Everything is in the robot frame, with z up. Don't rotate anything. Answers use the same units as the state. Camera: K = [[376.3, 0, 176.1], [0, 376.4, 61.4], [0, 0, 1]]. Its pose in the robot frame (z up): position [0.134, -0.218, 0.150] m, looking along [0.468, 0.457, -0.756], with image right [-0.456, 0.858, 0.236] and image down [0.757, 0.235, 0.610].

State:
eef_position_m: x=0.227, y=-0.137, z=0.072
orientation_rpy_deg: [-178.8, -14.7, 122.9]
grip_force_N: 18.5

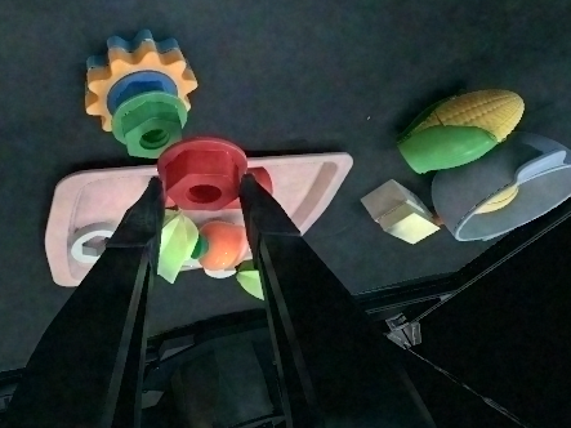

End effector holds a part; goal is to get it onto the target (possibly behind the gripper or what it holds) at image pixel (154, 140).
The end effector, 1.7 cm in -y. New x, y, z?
x=0.227, y=-0.154, z=0.072
